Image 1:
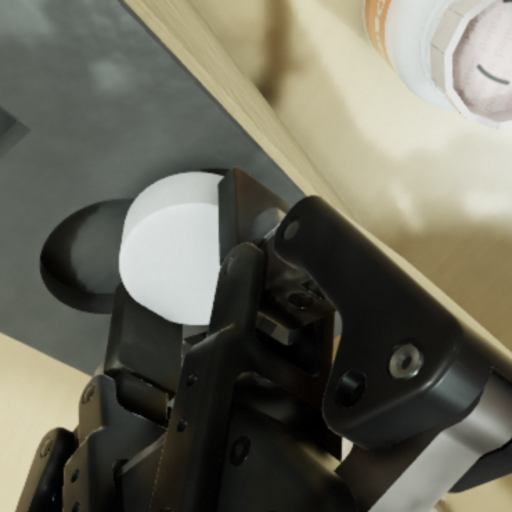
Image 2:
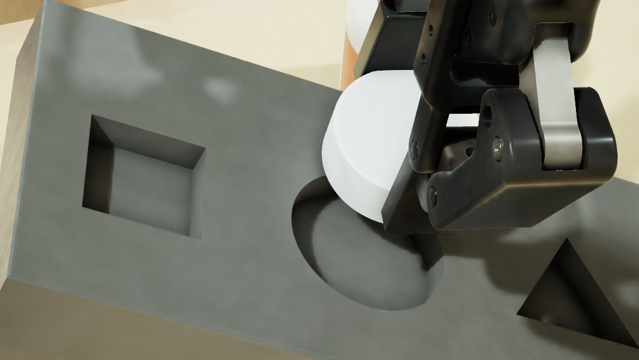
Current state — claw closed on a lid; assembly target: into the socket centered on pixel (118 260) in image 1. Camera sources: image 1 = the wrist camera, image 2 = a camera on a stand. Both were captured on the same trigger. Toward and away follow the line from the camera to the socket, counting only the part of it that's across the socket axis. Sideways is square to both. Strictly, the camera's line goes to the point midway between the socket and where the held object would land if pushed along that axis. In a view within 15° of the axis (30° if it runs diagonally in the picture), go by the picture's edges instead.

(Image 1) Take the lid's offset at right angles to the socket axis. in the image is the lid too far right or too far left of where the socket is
too far right
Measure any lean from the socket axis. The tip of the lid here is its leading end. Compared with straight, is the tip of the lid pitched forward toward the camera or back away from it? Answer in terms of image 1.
The tip is pitched back away from the camera.
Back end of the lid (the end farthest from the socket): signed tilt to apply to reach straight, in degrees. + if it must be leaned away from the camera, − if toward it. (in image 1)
7.8°
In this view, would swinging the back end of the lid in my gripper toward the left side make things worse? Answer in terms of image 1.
Yes
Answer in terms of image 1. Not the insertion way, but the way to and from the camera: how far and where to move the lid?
7.0 mm farther from the camera
